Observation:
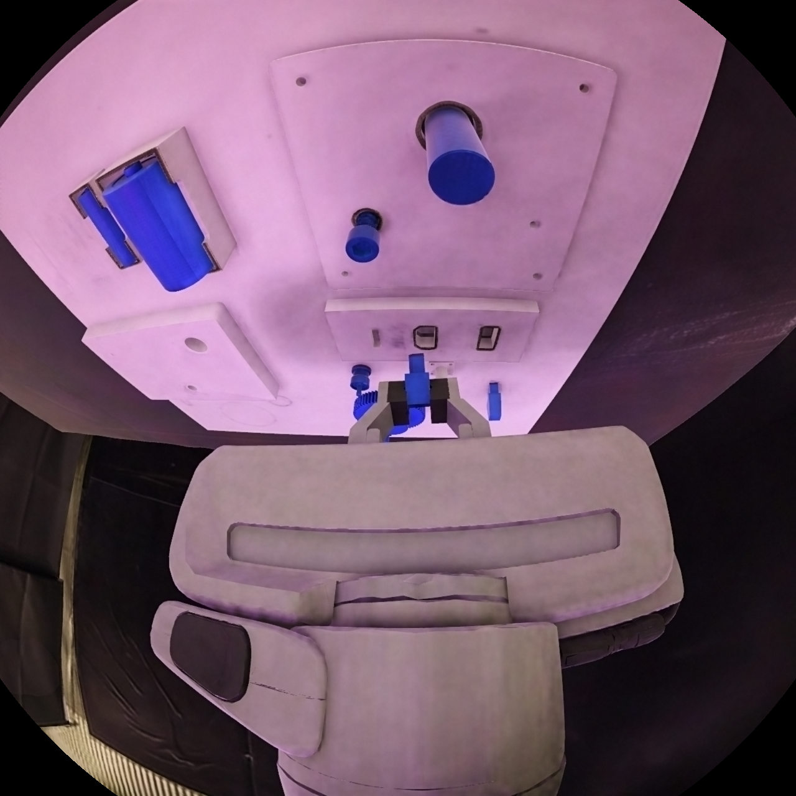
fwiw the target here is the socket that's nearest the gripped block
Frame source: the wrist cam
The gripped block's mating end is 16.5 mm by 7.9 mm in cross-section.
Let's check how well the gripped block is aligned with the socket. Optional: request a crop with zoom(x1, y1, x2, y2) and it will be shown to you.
zoom(320, 270, 480, 430)
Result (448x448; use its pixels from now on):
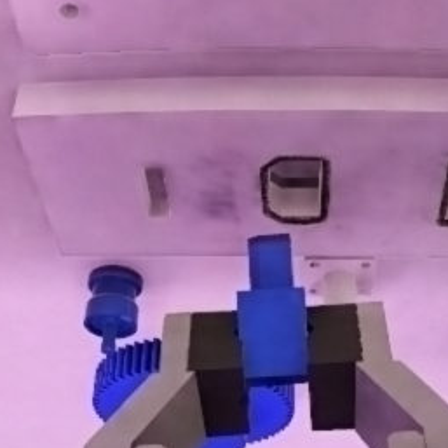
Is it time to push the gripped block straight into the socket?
No. Tilt the gripped block's rear end 4 degrees left and 20 degrees towards the camera, pivoting on its leading end. Twist it 4 degrees clockwise, as seen from its rear end. Shift the gripped block 5 mm right and 7 mm away from the camera. Then slide it straight in.
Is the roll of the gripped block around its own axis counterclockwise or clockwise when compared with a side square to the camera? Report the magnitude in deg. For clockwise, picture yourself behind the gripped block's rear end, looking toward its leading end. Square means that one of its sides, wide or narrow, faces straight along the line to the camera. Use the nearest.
counterclockwise, 3 degrees
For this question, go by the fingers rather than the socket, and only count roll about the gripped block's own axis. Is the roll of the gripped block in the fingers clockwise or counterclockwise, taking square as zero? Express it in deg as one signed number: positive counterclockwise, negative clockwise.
2
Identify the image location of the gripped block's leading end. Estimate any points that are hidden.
(271, 244)
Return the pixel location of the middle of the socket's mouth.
(295, 191)
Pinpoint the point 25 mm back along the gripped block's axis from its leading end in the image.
(278, 375)
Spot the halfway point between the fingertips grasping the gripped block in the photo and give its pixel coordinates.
(275, 327)
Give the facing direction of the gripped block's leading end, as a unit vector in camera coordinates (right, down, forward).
[-0.04, -0.99, 0.12]
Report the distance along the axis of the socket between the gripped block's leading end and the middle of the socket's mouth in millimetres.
18 mm
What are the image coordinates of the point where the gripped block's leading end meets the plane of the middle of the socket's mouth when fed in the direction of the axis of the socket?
(272, 170)
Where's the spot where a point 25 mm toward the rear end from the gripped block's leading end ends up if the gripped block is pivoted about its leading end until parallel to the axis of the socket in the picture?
(269, 362)
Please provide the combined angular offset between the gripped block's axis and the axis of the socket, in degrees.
21 degrees
